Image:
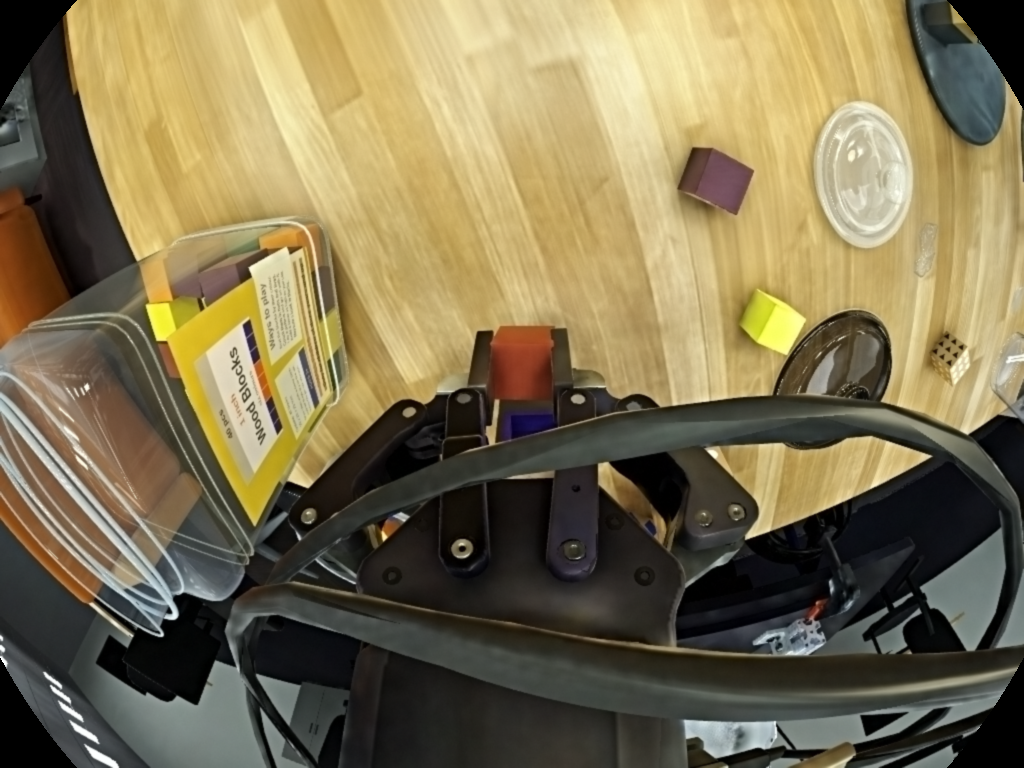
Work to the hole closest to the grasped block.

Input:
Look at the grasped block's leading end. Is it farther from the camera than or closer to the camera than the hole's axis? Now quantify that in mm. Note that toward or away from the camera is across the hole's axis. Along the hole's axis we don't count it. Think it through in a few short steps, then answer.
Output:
Leading end at (526, 387), hole at (540, 433)
Gap along the axis ≈ 26.1 mm
Pushed straight in, it lands at (528, 432)
Its miss has a component of 1.0 px farther from the camera
Scale that way ≈ 1.31 px/mm
Offset = 1.0 / 1.31 = 0.8 mm
Final answer: 0.8 mm farther

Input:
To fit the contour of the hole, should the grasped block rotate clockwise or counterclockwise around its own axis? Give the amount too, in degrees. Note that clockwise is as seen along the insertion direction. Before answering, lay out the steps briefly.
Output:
Across its leading end, its midline runs from (498, 387) to (554, 388)
Matched to the hole, that would run from (498, 388) to (554, 386)
So it's rolled about 5° clockwise
Final answer: 5 deg counterclockwise

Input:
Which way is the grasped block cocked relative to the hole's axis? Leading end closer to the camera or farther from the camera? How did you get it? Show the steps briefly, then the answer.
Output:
If it were straight, the grasped block would be seen about 57° from end-on
It's seen about 65° from end-on
Its back end leans 65 - 57 = 8° farther from the camera, so its leading end points closer to the camera
Final answer: closer

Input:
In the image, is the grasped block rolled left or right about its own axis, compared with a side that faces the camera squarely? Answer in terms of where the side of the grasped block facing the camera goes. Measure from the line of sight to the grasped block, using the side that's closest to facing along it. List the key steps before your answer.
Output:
Across its leading end, its midline runs from (498, 387) to (554, 388)
Square to the camera, that would run from (497, 388) to (554, 386)
So it's rolled about 6° left
Final answer: left

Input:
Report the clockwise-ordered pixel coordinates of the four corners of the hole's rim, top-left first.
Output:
(510, 415), (568, 413), (574, 453), (508, 455)

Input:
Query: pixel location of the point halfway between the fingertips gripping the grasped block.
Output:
(522, 350)

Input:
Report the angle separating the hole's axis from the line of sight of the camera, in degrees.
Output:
50

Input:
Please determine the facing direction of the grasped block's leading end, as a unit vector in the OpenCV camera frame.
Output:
[0.04, 0.91, 0.41]

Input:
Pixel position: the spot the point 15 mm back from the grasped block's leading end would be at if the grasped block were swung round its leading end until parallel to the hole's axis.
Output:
(525, 358)

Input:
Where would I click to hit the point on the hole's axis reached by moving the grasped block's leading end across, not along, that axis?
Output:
(539, 388)
